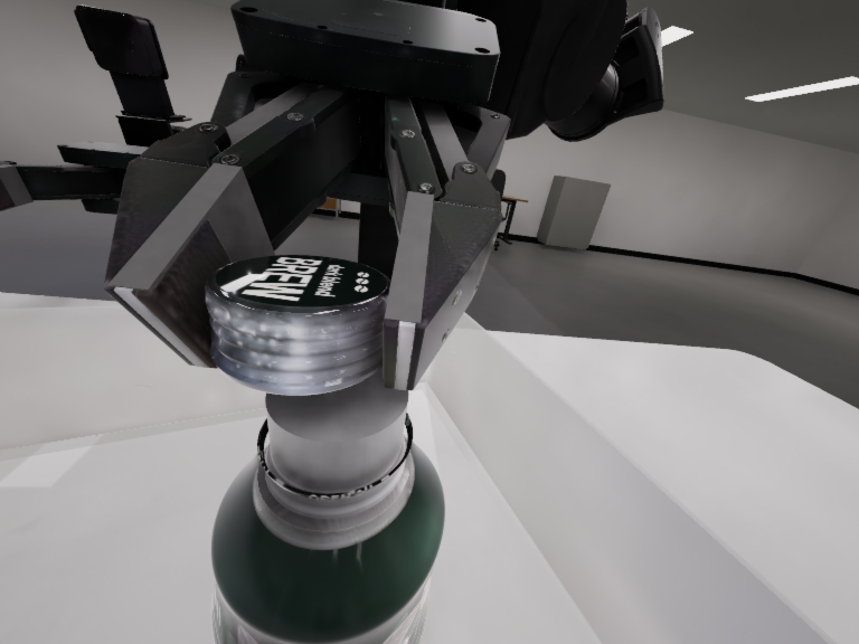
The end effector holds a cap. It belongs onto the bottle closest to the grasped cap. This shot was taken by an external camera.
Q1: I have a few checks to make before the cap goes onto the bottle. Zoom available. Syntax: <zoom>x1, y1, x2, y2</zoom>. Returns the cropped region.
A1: <zoom>70, 170, 450, 550</zoom>
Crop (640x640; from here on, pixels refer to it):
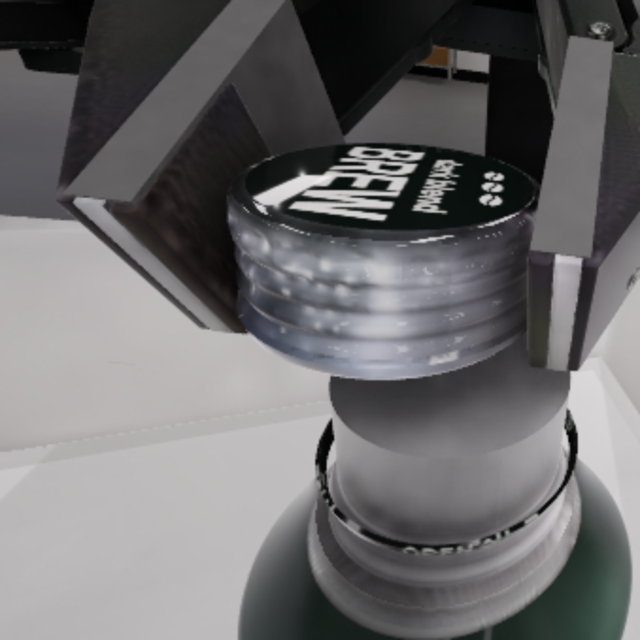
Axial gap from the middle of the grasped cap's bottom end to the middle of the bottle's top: 9.7 mm
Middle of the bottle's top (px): (457, 368)
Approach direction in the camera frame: [-0.15, 0.89, 0.43]
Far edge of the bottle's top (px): (454, 306)
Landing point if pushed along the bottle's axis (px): (406, 355)
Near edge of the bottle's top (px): (462, 457)
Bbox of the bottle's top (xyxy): [328, 307, 571, 458]
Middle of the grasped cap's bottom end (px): (405, 299)
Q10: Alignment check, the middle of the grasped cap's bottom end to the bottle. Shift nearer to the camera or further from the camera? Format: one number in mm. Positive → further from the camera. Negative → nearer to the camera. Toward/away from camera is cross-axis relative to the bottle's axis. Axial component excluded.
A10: -3.8
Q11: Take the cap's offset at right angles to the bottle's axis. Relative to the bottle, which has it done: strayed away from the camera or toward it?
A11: away
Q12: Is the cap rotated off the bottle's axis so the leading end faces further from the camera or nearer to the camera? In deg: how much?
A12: 1° nearer
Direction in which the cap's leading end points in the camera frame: [-0.14, 0.90, 0.42]
